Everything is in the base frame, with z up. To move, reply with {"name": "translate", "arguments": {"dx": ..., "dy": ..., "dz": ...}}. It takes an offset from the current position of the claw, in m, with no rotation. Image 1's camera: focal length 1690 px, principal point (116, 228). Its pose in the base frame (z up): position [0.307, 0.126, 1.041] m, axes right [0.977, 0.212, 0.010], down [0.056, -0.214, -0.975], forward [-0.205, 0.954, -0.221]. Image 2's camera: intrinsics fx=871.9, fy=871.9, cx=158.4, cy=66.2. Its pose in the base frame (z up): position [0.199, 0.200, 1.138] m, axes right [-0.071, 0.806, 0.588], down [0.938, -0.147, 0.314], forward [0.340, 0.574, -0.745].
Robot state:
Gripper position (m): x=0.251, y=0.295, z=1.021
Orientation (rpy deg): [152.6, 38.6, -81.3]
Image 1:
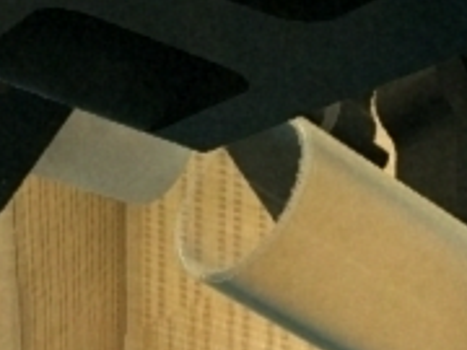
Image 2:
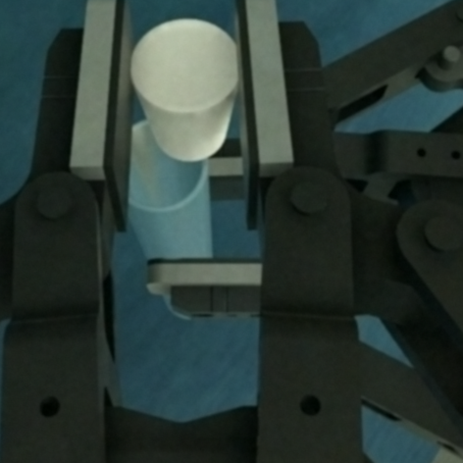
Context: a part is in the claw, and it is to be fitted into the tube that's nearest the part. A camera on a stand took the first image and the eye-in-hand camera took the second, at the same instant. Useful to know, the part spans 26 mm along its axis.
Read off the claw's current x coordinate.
0.251 m
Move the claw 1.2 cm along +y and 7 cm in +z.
{"name": "translate", "arguments": {"dx": 0.000, "dy": 0.012, "dz": 0.070}}
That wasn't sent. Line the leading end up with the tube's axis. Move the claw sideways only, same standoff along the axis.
{"name": "translate", "arguments": {"dx": 0.005, "dy": -0.007, "dz": -0.001}}
